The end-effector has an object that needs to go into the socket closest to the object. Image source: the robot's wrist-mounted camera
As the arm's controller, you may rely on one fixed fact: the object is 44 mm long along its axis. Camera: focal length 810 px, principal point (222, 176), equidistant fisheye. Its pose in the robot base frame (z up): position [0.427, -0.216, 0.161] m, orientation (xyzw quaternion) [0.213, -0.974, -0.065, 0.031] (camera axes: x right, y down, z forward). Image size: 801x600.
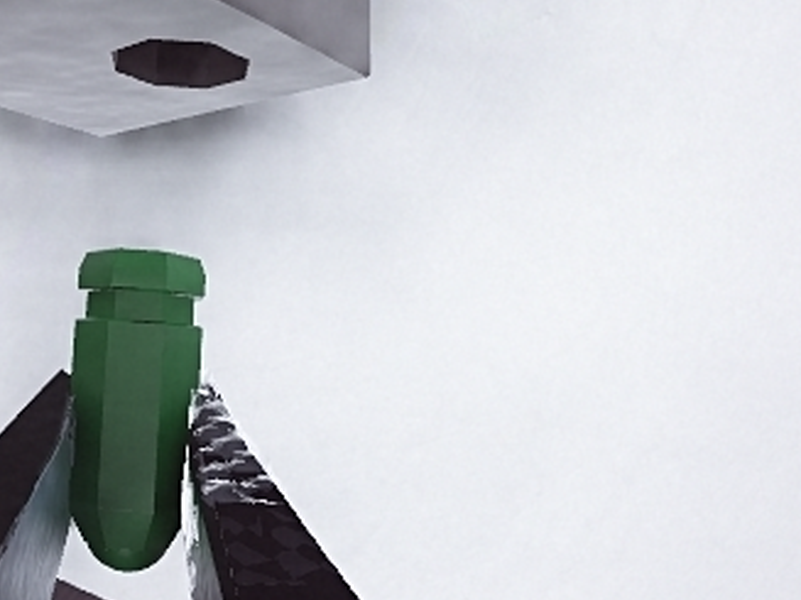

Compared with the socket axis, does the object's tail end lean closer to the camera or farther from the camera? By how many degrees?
1.0° closer
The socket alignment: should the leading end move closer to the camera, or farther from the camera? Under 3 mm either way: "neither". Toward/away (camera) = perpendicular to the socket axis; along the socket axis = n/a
Closer
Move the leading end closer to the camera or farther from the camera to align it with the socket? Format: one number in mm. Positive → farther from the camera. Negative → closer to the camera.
-8.9
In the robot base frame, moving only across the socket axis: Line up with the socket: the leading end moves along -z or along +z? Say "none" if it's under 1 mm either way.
+z
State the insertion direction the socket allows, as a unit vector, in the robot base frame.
[0.34, -0.87, -0.35]
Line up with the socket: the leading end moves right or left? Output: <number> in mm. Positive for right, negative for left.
3.0
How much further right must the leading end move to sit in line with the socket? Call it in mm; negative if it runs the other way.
3.0
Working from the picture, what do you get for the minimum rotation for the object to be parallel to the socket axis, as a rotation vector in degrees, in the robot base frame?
[-1, 0, 0]
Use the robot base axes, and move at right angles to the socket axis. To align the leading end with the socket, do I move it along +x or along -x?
-x
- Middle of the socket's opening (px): (180, 65)
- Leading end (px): (144, 257)
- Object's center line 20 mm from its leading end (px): (135, 402)
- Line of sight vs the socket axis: 69.8°
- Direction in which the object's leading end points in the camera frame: [0.05, -0.97, 0.24]
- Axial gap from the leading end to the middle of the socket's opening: 25.0 mm
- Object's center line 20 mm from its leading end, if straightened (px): (135, 402)
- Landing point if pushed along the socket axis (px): (157, 85)
